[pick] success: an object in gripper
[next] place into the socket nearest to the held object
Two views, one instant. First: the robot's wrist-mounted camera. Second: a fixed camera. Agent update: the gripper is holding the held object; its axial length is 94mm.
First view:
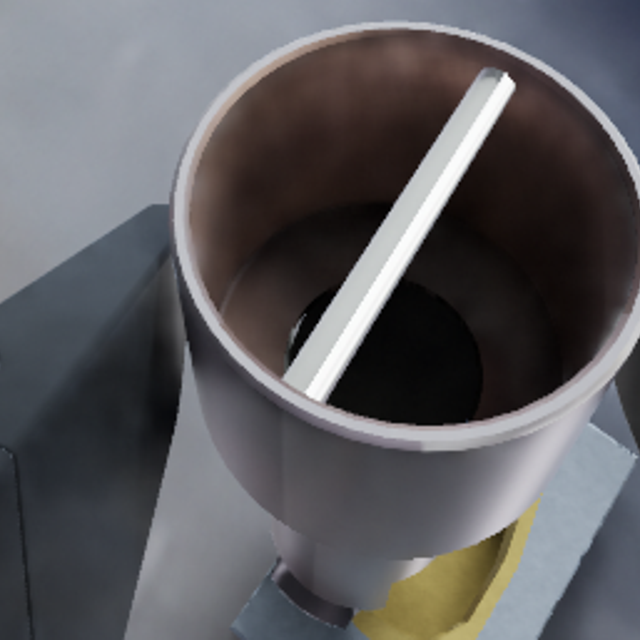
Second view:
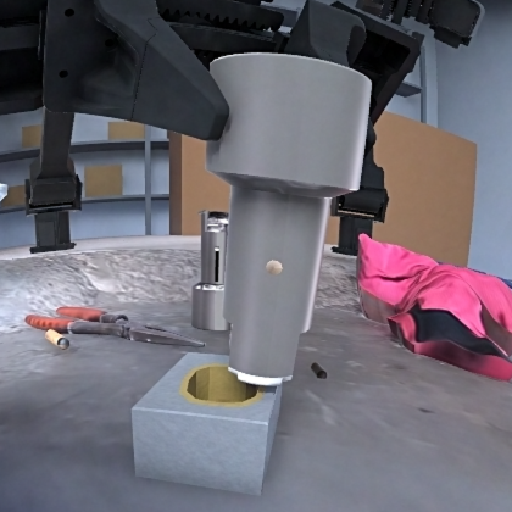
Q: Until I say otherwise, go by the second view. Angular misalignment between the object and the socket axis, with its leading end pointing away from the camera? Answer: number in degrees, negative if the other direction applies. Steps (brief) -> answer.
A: If it were straight, the object would be seen about 73° from end-on
It's seen about 64° from end-on
Its back end leans 73 - 64 = 9° closer to the camera, so its leading end points farther from the camera
Answer: +9
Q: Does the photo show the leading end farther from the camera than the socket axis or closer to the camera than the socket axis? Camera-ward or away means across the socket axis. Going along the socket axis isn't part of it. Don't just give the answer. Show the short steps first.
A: Leading end at (260, 364), socket at (224, 382)
Gap along the axis ≈ 5.3 mm
Pushed straight in, it lands at (259, 378)
Its miss has a component of 5.9 px farther from the camera
Scale that way ≈ 0.97 px/mm
Offset = 5.9 / 0.97 = 6.1 mm
Answer: Farther
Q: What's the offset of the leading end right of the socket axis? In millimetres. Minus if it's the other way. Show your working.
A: Leading end at (260, 364), socket at (224, 382)
Gap along the axis ≈ 5.3 mm
Pushed straight in, it lands at (259, 378)
Its miss has a component of 35.3 px right
Scale that way ≈ 3.01 px/mm
Offset = 35.3 / 3.01 = 11.7 mm
Answer: +11.7
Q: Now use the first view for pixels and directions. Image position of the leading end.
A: (358, 512)
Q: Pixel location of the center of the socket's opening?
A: (439, 518)
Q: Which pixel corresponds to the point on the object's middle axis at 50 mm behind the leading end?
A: (378, 392)
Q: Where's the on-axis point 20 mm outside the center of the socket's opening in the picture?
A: (450, 505)
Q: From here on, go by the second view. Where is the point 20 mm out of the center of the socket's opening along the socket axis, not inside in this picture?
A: (226, 322)
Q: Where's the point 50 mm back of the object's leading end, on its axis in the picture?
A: (278, 215)
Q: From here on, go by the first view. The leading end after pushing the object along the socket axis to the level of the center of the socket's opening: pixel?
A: (357, 515)
